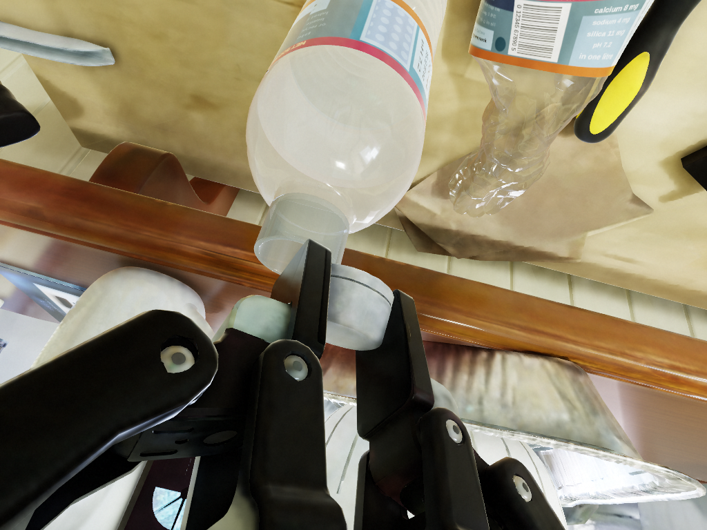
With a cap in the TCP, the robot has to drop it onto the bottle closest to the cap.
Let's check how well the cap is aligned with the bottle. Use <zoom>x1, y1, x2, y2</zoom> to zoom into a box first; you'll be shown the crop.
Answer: <zoom>230, 140, 520, 430</zoom>
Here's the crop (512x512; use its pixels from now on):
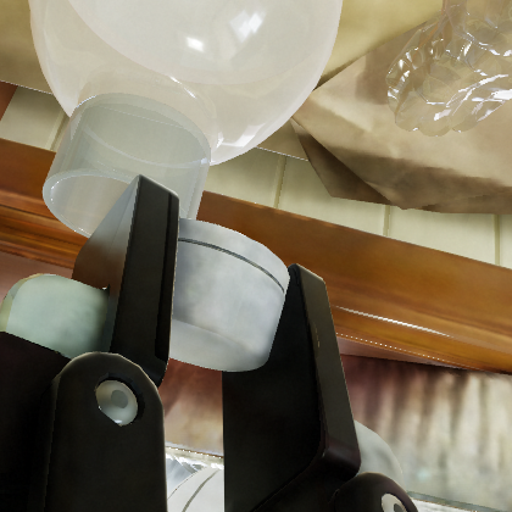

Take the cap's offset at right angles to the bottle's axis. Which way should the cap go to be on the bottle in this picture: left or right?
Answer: left

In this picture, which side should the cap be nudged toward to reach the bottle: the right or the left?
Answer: It should be nudged toward the left.

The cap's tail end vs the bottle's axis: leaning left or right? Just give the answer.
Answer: left

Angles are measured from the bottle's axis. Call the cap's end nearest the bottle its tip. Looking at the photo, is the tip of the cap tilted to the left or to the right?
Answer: To the right.

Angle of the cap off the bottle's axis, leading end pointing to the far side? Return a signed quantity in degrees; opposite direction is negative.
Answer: -4

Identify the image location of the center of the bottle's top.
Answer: (116, 216)

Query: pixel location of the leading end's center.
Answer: (211, 257)

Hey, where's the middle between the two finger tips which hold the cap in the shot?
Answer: (204, 261)

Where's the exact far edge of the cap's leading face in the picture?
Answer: (199, 282)

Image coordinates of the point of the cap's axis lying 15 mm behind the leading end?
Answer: (185, 342)

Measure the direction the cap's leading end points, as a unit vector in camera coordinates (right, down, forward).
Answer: [0.27, -0.86, 0.44]

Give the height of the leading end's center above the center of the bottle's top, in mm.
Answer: 4 mm

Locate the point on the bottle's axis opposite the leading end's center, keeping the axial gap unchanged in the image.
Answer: (111, 233)

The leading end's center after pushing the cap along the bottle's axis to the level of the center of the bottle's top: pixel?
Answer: (216, 239)
